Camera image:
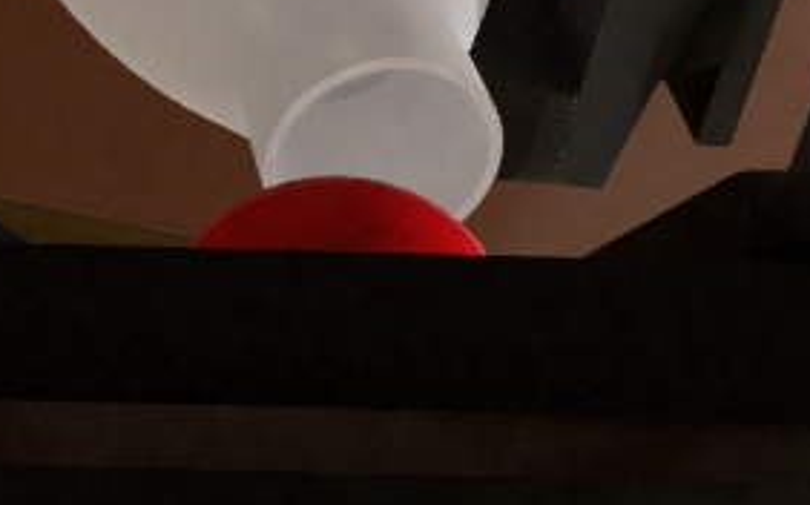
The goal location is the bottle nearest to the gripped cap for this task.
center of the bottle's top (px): (384, 162)
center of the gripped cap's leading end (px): (334, 328)
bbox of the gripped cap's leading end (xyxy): [163, 173, 506, 471]
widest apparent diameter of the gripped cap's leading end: 343 px
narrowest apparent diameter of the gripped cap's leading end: 296 px
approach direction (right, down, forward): [-0.18, -0.56, 0.81]
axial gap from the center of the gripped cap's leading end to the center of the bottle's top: 21 mm
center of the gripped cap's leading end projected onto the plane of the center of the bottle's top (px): (291, 188)
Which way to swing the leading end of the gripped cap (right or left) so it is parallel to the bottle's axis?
left
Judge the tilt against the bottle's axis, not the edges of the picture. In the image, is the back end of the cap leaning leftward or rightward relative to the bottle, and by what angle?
Leftward, 8°
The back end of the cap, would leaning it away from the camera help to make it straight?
Yes
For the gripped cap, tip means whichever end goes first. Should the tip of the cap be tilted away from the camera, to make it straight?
No
